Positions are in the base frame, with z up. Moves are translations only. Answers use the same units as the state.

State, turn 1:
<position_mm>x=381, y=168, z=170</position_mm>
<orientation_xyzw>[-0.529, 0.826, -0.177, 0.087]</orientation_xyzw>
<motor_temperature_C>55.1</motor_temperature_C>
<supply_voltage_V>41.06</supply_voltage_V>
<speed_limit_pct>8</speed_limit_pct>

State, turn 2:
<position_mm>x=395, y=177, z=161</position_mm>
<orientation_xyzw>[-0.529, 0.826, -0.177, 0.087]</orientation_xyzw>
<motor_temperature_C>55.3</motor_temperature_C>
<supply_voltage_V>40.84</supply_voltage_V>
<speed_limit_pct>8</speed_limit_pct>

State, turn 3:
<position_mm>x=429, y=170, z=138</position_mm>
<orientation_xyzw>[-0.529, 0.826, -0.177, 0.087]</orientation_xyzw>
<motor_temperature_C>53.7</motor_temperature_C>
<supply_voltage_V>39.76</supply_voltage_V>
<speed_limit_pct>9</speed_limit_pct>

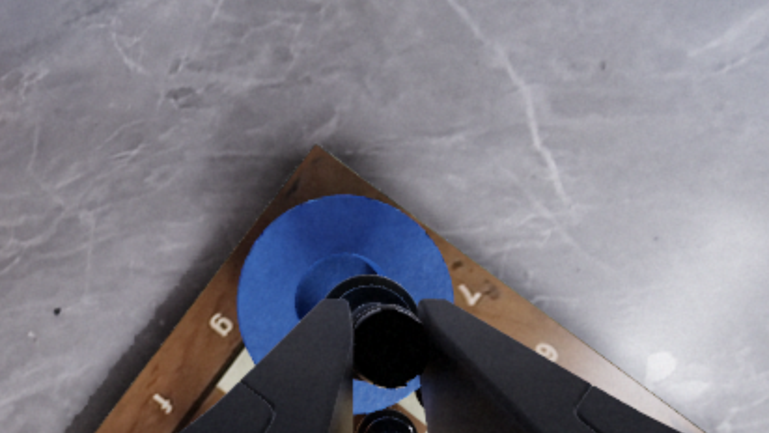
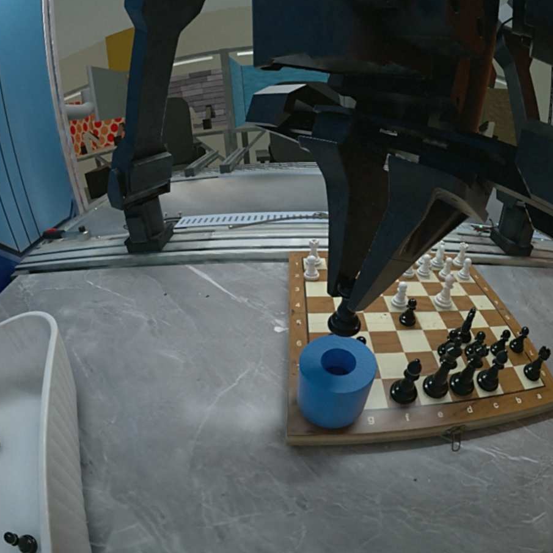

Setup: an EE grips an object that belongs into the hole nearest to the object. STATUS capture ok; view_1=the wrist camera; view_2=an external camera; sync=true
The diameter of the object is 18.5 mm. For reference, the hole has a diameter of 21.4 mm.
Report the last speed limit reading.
9%

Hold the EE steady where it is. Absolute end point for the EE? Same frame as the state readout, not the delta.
x=429, y=170, z=138

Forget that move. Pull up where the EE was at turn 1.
x=381, y=168, z=170

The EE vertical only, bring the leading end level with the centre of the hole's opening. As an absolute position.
x=429, y=170, z=113
